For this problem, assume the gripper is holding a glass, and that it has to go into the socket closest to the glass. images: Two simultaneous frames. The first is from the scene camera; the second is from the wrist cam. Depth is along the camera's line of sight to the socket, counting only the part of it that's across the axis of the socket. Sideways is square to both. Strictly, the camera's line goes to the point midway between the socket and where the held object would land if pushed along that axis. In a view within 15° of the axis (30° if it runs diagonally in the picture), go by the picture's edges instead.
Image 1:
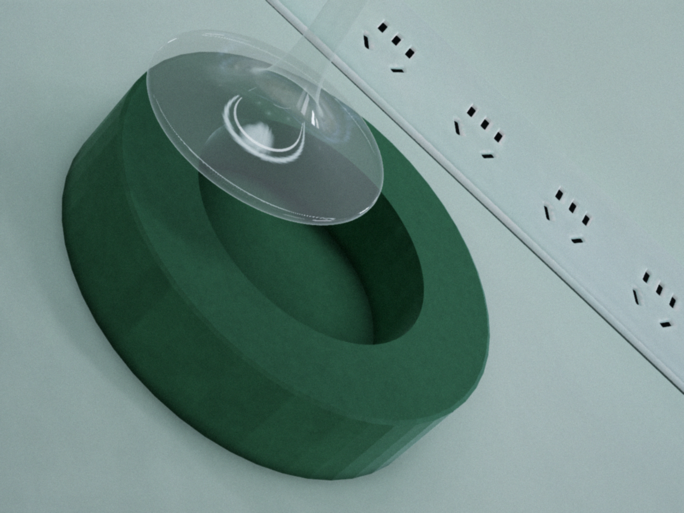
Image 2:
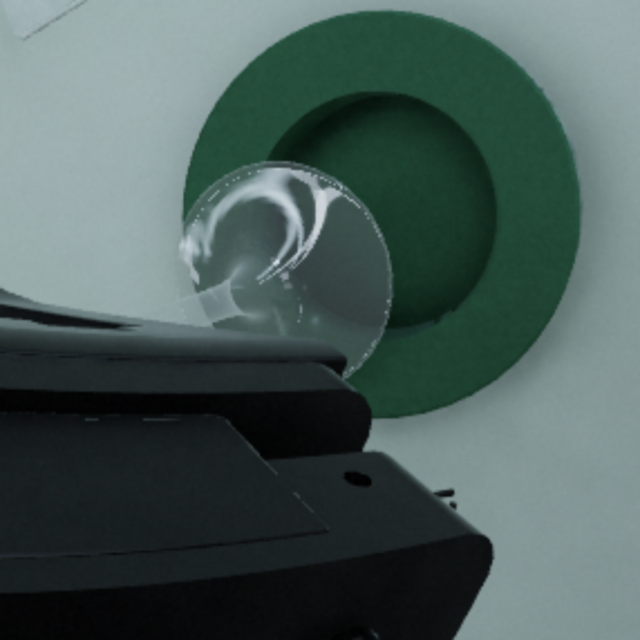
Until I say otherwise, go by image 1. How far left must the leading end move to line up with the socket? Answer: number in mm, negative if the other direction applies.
-27.2
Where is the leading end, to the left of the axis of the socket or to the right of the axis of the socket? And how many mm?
27.2 mm left
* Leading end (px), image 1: (265,129)
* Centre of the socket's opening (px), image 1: (314,228)
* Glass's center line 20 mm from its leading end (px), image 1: (302,72)
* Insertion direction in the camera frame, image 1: [-0.59, 0.57, 0.56]
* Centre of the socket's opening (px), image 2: (371,217)
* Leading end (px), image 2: (280,279)
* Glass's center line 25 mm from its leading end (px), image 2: (237,296)
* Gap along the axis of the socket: 15.7 mm
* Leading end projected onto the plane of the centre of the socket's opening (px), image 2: (297,273)
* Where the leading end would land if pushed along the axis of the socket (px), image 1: (230,165)
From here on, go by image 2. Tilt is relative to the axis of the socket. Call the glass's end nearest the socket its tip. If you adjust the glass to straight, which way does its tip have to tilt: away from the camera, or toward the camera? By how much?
Away from the camera, 8 degrees
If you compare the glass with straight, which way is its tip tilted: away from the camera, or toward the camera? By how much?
Toward the camera, 8 degrees
